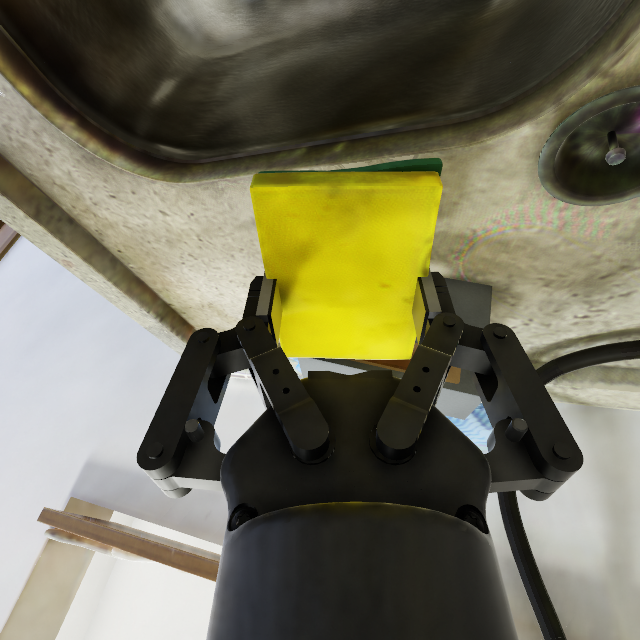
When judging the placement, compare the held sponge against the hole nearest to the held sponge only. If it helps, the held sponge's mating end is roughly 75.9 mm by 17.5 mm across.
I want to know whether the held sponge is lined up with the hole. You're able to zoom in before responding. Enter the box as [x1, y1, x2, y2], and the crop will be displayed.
[180, 90, 480, 390]
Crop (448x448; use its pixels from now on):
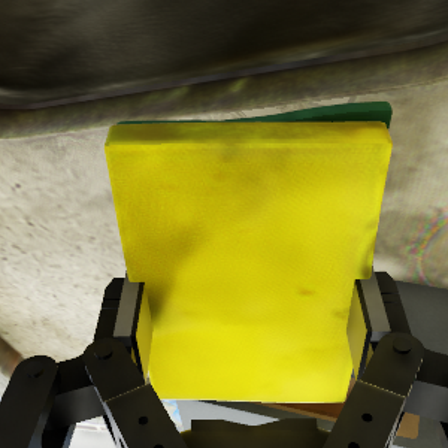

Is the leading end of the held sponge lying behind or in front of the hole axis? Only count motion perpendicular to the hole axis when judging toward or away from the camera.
in front

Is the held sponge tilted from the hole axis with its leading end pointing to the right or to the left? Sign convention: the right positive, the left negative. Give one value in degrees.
1

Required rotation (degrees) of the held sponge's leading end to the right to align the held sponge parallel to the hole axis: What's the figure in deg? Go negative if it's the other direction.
-1

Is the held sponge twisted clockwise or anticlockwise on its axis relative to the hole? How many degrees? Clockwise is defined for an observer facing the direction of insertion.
13 degrees anticlockwise

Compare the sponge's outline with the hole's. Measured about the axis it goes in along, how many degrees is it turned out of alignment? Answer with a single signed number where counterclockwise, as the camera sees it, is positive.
+13 degrees

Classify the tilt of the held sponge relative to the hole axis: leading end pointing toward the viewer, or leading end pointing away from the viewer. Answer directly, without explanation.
toward

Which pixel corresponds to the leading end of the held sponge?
(247, 387)

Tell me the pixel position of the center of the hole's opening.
(307, 392)

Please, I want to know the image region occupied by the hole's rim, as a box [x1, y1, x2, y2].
[218, 361, 399, 427]

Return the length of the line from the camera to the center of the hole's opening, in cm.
24.9 cm

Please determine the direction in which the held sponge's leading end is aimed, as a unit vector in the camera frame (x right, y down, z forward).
[0.05, 0.68, 0.73]

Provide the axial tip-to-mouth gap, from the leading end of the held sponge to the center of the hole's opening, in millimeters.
16.7

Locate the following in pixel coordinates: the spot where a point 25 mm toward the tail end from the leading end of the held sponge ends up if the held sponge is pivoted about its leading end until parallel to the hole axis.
(247, 358)

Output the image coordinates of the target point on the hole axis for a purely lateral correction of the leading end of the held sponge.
(310, 374)

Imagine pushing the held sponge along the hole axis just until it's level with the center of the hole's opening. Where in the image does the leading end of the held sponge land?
(248, 405)

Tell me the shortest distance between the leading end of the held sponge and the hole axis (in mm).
26.0
